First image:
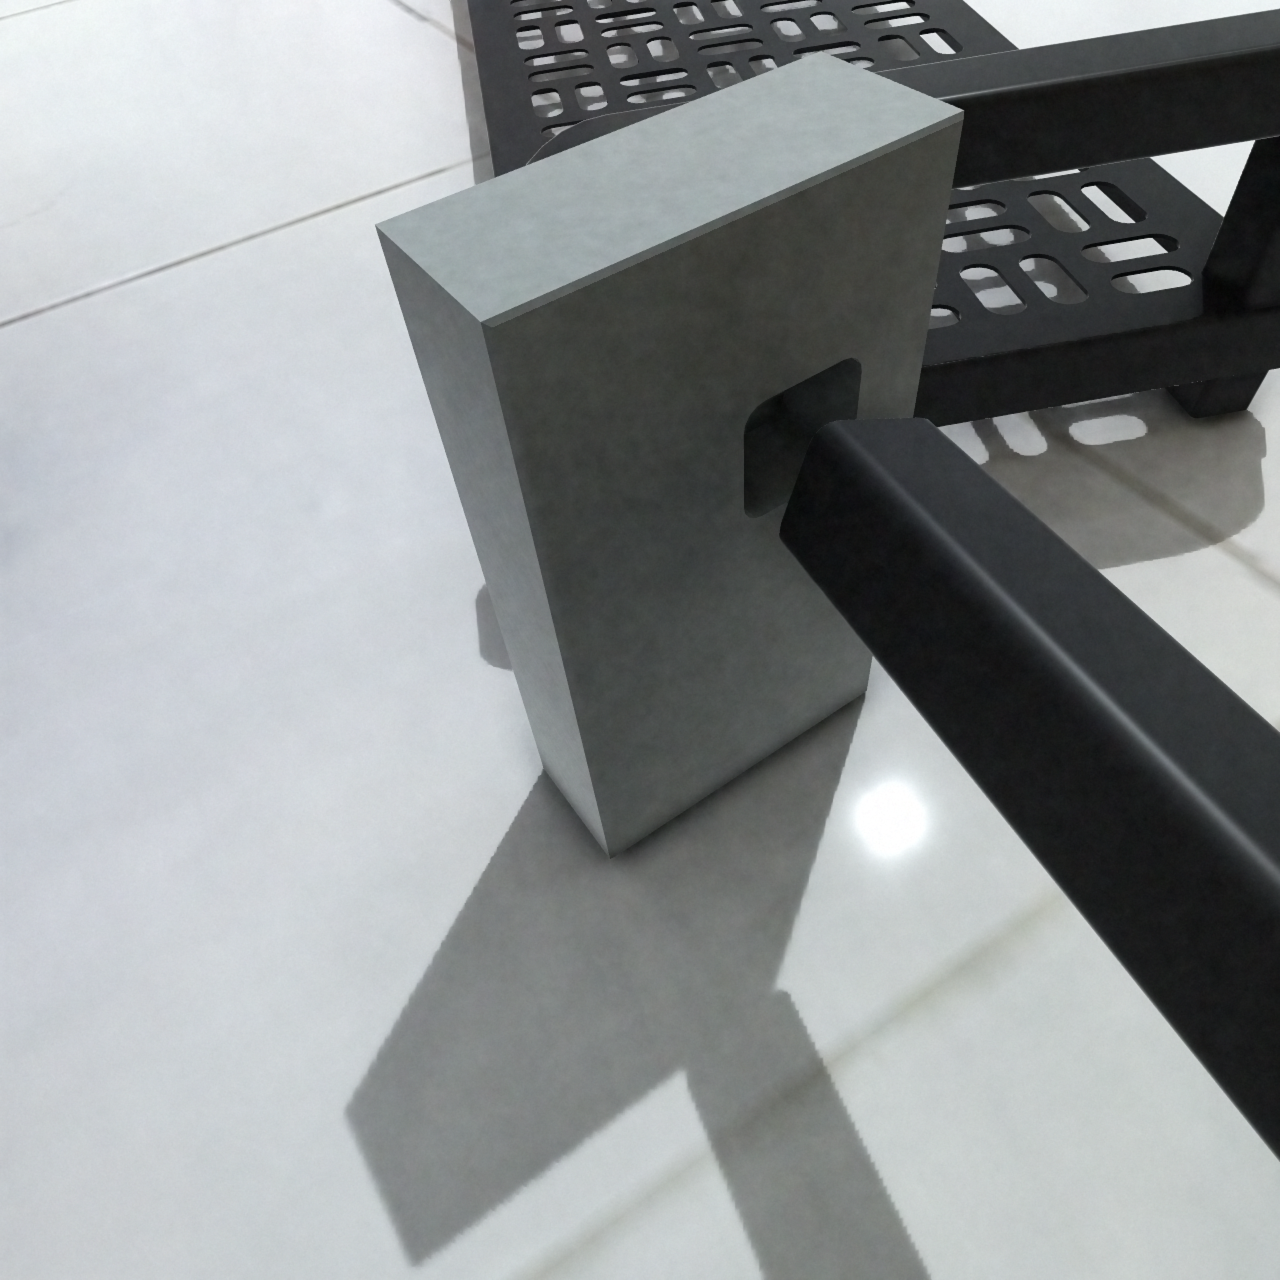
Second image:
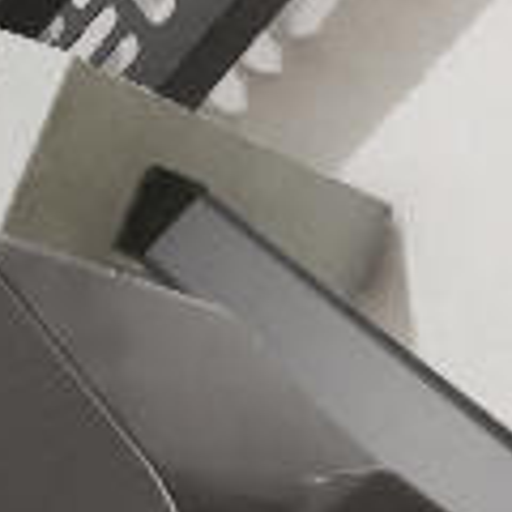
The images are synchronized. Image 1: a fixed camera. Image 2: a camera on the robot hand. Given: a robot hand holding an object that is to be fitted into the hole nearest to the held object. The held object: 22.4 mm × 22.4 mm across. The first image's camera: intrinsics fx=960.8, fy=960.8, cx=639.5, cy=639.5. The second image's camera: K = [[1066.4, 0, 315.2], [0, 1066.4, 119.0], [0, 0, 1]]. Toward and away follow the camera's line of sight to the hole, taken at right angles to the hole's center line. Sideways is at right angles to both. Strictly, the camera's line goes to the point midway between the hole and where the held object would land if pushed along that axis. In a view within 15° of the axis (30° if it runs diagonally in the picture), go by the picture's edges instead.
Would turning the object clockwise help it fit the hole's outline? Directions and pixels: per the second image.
No.
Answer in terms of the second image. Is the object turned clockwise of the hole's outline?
Yes.
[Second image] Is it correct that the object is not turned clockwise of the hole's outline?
No
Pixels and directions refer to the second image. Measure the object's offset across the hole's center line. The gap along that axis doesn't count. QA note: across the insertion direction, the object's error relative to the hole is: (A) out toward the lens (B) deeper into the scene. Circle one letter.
A
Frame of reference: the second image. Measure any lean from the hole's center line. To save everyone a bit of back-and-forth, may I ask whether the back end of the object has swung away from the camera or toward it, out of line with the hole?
Toward
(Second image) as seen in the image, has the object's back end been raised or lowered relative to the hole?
it's been lowered.
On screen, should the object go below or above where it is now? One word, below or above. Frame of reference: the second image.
above
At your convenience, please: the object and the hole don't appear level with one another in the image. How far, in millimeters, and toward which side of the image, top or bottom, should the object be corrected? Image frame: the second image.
Toward the top, 2 mm
